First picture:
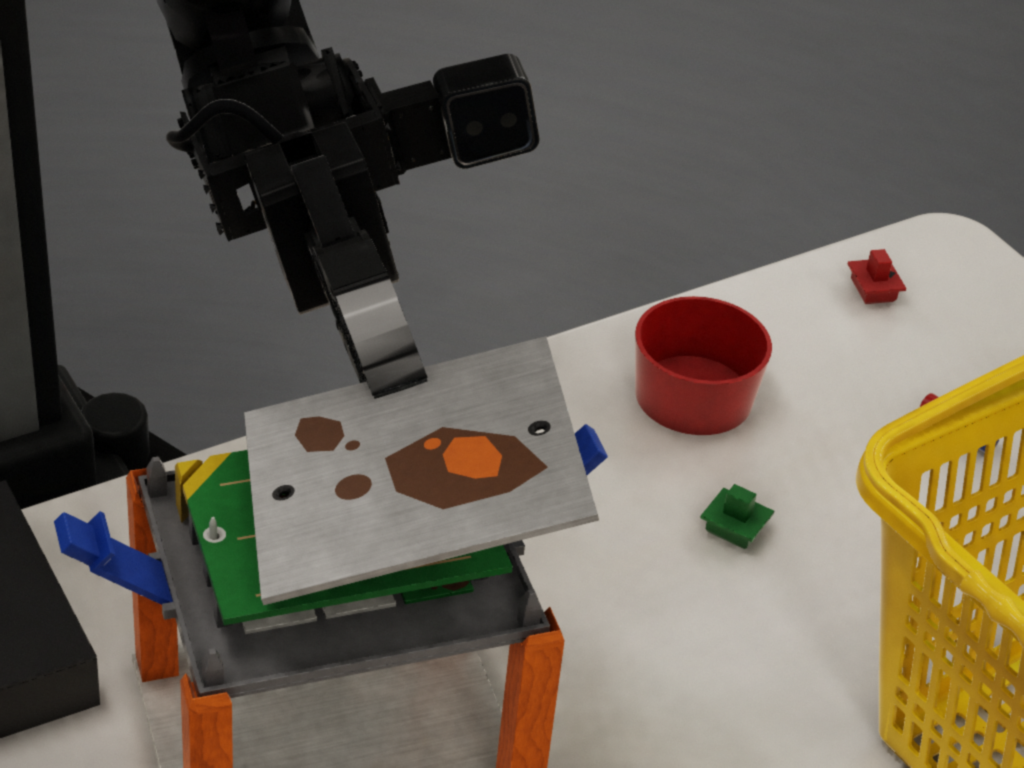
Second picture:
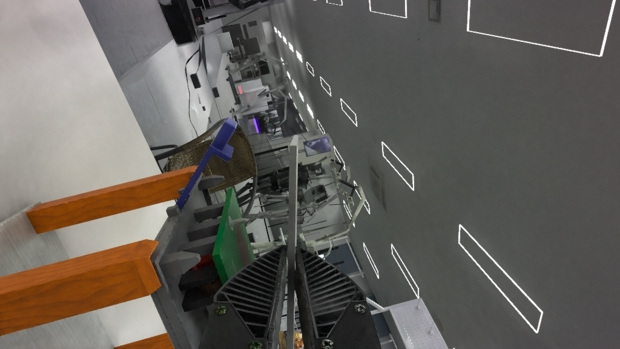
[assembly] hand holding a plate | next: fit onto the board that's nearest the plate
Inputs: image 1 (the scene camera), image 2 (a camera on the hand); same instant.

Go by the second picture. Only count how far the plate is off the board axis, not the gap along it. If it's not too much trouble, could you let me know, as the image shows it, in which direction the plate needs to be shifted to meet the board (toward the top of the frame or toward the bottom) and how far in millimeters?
Toward the bottom of the frame, 30.8 mm
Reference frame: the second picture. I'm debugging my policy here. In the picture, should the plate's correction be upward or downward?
Downward
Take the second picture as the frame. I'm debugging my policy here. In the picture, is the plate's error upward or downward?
Upward
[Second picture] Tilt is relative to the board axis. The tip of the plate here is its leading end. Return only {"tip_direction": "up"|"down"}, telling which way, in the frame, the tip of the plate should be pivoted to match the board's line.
{"tip_direction": "down"}
